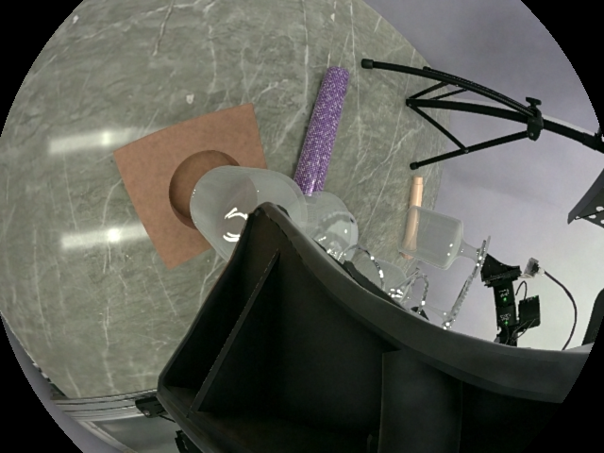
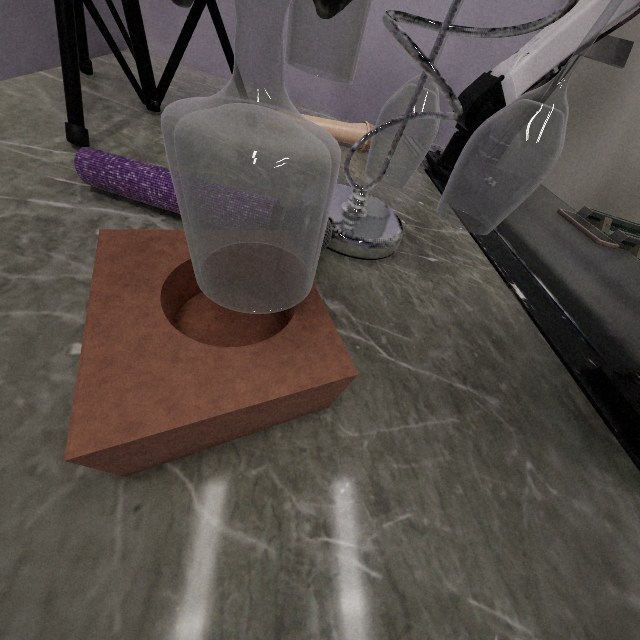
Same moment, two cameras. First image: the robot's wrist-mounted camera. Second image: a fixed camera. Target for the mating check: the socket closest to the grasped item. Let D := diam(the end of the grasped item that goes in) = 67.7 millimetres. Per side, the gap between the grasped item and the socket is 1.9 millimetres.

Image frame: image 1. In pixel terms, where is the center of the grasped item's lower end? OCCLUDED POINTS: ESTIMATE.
[226, 203]

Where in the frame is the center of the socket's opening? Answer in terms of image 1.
[209, 191]

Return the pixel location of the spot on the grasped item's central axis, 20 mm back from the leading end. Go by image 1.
[235, 208]

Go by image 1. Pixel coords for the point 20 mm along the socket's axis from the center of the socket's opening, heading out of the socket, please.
[215, 196]

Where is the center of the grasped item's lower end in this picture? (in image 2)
[257, 272]

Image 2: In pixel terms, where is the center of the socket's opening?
[234, 292]

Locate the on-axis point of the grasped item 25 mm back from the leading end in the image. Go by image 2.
[258, 235]

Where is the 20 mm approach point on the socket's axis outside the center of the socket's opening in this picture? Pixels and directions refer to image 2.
[233, 265]

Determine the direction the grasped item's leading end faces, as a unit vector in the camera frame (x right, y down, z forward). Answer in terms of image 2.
[-0.20, 0.65, 0.74]

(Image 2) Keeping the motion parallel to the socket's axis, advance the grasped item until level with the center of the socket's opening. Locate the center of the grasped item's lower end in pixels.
[257, 277]

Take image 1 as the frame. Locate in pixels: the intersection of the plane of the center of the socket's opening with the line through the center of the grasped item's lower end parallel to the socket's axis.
[225, 202]

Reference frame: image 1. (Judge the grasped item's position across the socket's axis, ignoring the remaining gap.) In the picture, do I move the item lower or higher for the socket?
Move it higher in the picture.

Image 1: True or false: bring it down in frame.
False

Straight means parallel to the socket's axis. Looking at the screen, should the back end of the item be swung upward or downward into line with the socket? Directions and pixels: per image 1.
downward

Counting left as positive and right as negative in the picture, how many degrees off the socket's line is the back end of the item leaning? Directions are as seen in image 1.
-4°

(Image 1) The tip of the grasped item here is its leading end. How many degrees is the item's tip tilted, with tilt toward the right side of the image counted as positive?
-4°
